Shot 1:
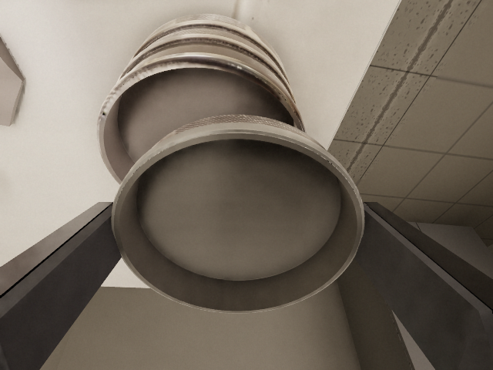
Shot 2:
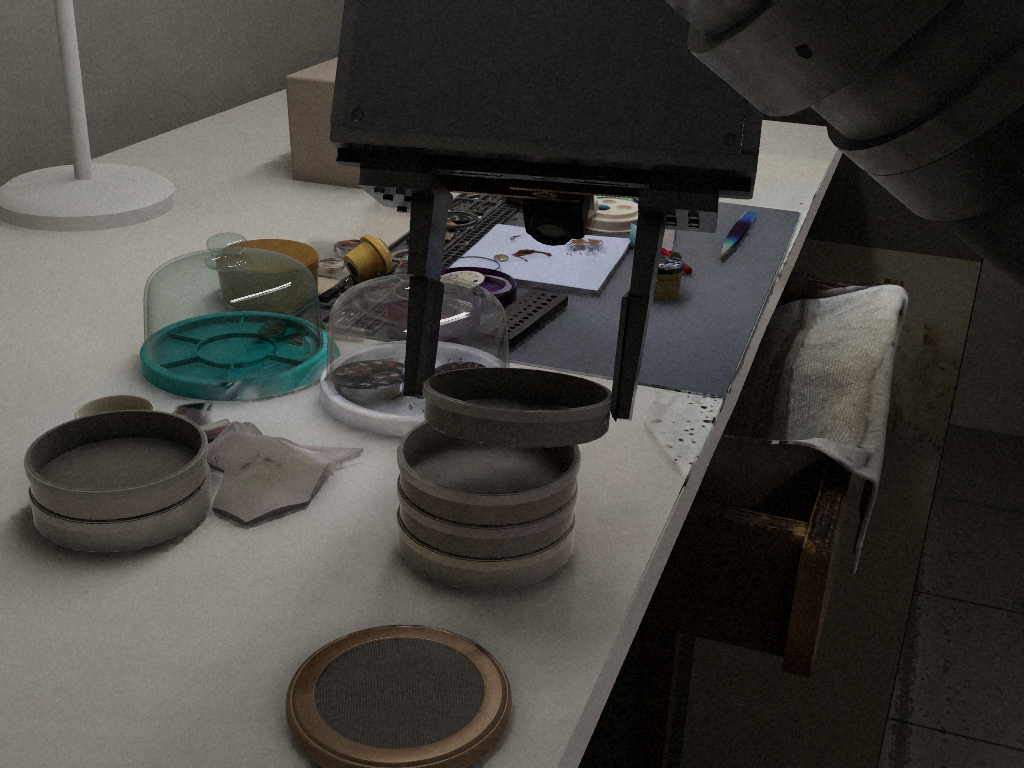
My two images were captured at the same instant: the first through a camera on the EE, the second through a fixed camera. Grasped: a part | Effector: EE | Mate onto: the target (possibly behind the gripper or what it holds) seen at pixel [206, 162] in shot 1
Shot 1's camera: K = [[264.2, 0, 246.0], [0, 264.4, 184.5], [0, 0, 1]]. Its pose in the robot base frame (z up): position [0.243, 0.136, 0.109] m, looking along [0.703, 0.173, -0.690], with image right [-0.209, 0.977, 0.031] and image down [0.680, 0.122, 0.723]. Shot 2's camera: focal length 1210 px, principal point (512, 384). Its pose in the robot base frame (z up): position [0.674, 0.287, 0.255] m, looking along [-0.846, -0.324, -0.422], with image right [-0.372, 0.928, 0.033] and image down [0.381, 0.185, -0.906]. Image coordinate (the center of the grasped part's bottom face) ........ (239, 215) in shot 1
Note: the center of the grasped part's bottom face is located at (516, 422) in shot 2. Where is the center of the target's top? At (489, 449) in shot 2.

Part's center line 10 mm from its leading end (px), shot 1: (239, 238)
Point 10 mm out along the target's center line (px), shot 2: (489, 425)
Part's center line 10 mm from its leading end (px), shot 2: (518, 395)
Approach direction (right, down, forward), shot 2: [-0.03, 0.91, 0.42]
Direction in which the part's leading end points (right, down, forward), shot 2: [-0.06, 0.97, 0.22]
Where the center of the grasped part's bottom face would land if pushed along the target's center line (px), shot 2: (514, 462)
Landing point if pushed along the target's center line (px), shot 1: (239, 178)

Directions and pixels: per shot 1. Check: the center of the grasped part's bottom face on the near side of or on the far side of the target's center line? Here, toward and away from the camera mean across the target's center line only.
Far side

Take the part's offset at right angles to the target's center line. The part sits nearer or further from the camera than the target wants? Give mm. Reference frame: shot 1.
Further, 6.9 mm.

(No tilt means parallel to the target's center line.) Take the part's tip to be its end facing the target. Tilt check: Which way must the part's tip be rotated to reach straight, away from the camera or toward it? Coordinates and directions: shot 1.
The tip must be rotated 12° toward the camera.

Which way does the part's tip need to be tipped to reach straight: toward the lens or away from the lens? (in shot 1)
Toward the lens, by 12°.

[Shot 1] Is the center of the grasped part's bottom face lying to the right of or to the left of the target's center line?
Right

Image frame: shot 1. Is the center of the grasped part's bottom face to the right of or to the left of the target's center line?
Right

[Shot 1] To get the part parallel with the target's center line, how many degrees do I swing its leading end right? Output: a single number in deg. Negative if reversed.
-1

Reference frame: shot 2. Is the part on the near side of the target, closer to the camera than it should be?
Yes

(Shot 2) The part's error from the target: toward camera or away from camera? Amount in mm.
Toward camera, 9.7 mm.
